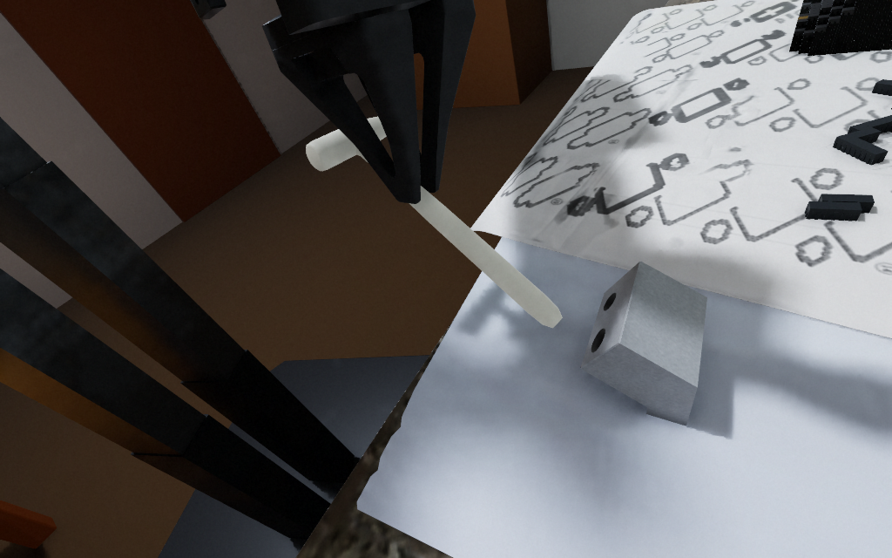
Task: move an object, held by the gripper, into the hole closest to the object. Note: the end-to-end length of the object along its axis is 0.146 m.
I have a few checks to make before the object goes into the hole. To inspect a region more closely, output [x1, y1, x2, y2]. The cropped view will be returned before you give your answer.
[430, 200, 650, 420]
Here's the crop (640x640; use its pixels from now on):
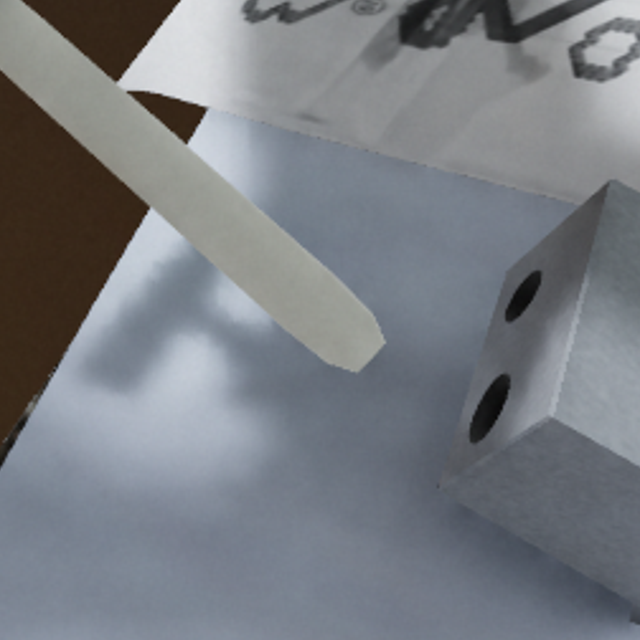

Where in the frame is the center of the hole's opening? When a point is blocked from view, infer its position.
[489, 408]

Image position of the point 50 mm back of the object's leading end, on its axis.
[133, 144]

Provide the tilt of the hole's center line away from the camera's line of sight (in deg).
72°

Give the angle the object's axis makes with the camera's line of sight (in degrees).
87°

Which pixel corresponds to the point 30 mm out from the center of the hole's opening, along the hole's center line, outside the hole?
[315, 309]

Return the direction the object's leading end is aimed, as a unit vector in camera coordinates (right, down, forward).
[0.71, 0.67, -0.22]

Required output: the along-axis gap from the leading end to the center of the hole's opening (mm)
19.1 mm

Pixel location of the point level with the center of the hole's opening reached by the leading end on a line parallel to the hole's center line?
[483, 421]

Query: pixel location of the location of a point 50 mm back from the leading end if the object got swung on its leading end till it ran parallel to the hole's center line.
[87, 195]

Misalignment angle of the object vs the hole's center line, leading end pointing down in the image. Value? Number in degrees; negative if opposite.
12

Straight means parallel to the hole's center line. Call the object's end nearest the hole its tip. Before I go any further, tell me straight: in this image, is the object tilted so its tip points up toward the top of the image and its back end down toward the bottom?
No

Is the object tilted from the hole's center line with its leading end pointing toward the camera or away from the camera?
toward

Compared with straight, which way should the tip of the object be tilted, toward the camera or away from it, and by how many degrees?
Away from the camera, 9°

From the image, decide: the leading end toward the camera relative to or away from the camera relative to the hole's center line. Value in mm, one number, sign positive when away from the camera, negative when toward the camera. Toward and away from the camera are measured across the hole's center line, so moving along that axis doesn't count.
-0.9

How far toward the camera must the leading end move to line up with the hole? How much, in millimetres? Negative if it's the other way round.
-0.9

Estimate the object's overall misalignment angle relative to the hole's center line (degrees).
15°
